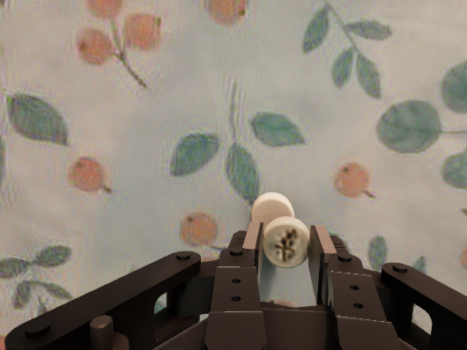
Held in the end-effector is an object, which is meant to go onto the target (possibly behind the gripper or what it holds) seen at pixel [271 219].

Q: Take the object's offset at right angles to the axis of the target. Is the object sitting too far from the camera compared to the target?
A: Yes

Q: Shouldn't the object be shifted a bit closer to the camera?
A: Yes

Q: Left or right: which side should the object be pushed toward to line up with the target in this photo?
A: left

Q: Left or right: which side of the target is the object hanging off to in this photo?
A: right

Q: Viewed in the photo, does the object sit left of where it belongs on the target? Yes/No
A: No
